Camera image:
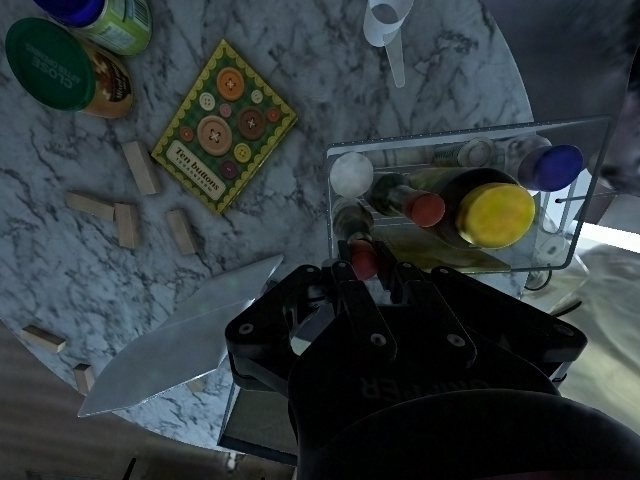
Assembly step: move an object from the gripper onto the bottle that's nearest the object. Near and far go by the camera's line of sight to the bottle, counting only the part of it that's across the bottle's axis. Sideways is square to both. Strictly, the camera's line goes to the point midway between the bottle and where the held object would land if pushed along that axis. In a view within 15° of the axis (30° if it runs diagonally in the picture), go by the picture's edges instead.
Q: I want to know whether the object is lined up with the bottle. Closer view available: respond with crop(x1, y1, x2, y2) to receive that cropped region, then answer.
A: crop(310, 200, 410, 300)
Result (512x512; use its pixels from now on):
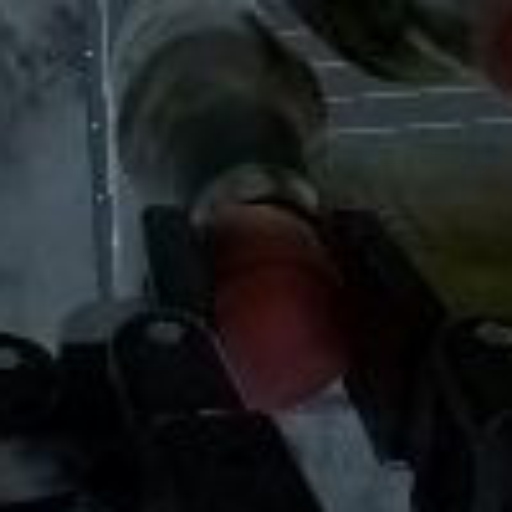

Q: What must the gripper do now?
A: Tilt the object's rear end 5.9 deg toward the camera, pivoting on its leading end. Move the object 4.2 mm right. Then guide it straight on.
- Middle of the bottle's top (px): [268, 260]
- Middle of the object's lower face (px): [246, 277]
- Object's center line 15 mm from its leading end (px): [262, 326]
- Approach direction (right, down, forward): [0.05, -0.31, 0.95]
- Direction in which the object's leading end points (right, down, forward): [0.01, -0.41, 0.91]
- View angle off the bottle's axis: 22.7 deg
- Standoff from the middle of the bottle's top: 2.8 mm
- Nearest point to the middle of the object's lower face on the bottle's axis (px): [271, 266]
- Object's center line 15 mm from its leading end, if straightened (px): [259, 317]
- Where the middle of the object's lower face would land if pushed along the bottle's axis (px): [244, 270]
